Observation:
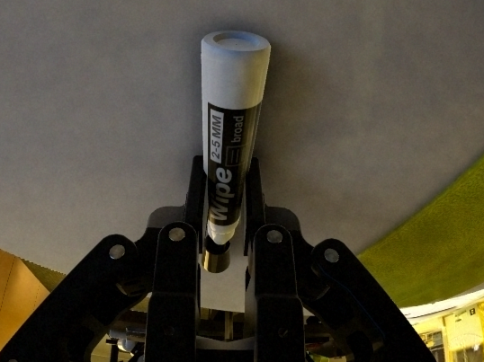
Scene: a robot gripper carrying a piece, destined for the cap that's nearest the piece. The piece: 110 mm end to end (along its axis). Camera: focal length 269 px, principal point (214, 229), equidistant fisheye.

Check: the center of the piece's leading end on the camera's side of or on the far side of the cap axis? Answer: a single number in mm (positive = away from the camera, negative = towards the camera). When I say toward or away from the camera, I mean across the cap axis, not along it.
2

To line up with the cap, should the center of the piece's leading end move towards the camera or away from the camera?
Towards

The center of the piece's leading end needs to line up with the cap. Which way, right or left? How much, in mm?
2 mm left

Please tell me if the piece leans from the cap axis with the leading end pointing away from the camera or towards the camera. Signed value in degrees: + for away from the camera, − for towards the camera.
1

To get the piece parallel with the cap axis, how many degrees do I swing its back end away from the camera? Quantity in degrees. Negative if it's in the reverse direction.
1

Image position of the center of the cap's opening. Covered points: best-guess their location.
(217, 243)

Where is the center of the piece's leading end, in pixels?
(220, 238)

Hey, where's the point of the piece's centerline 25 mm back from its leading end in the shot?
(222, 214)

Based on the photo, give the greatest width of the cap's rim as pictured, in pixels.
26

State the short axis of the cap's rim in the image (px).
22

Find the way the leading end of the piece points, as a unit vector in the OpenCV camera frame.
[-0.02, 0.50, 0.87]

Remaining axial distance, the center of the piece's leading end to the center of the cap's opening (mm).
2 mm

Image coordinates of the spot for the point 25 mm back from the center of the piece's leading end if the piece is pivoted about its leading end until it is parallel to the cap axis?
(222, 213)

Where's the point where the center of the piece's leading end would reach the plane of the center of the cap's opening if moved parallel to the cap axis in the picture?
(220, 240)

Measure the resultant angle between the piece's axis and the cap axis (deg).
1
